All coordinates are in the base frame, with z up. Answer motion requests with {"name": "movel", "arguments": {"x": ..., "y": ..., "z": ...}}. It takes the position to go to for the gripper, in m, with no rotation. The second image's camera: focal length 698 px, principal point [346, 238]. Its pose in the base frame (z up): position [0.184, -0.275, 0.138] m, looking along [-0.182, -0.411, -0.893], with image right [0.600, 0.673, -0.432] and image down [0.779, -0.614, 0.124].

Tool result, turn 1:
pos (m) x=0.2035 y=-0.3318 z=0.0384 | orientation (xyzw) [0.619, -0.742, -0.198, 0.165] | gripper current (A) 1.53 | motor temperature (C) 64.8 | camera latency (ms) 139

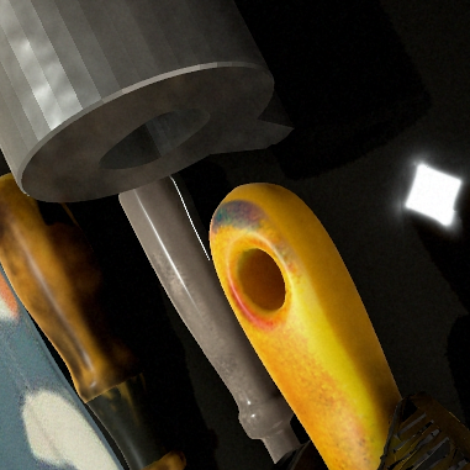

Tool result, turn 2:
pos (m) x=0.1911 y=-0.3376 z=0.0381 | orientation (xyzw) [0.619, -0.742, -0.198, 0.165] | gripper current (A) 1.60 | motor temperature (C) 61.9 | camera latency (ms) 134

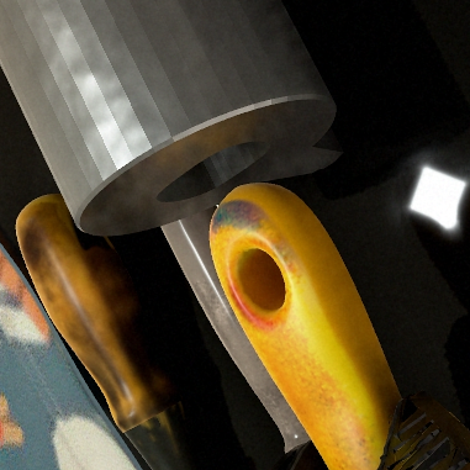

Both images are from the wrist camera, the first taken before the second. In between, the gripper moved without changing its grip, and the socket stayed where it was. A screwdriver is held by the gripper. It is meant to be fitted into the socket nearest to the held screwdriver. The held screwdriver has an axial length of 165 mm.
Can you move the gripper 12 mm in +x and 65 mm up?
{"name": "movel", "arguments": {"x": 0.2031, "y": -0.3376, "z": 0.1031}}

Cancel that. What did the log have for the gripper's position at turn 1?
x=0.2035 y=-0.3318 z=0.0384

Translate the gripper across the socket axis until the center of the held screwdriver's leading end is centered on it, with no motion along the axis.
{"name": "movel", "arguments": {"x": 0.1904, "y": -0.3412, "z": 0.0371}}
